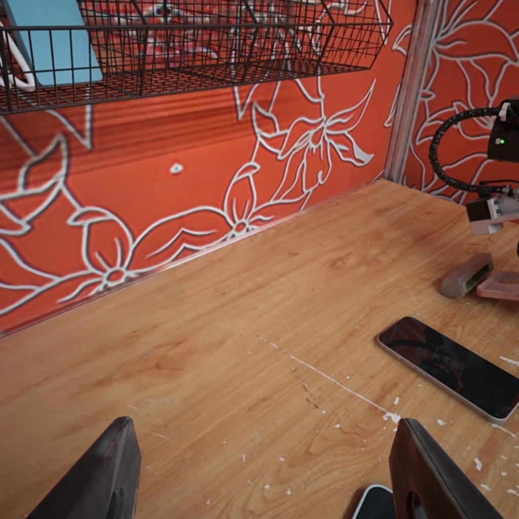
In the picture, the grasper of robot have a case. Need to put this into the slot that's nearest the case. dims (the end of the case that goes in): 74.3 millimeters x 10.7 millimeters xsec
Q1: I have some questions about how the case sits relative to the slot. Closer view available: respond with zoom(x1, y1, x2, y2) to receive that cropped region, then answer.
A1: zoom(419, 250, 519, 350)
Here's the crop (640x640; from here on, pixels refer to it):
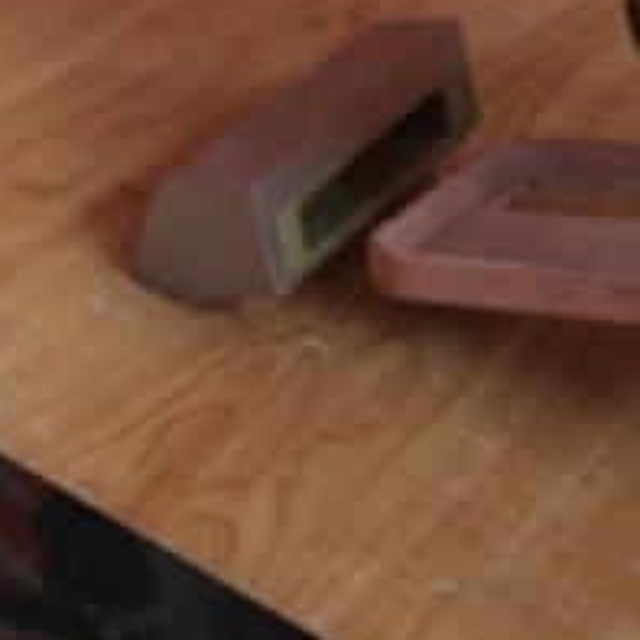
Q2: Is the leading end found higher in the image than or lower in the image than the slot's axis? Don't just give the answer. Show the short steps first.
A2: Leading end at [426, 210], slot at [376, 166]
Gap along the axis ≈ 9.3 mm
Pushed straight in, it lands at [382, 211]
Its miss has a component of 44.1 px down in the image
Scale that way ≈ 4.54 px/mm
Offset = 44.1 / 4.54 = 9.7 mm
=> Lower
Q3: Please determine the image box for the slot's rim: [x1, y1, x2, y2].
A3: [295, 84, 452, 255]
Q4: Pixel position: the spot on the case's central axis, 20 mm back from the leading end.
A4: [526, 218]
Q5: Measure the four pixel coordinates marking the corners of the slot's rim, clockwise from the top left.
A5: [295, 205], [441, 84], [452, 131], [307, 255]
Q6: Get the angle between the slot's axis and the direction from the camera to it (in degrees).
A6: 65
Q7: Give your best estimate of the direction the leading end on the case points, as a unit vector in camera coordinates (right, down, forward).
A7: [-0.61, -0.04, 0.79]
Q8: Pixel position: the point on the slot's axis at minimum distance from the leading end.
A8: [421, 166]
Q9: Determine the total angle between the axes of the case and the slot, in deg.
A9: 5
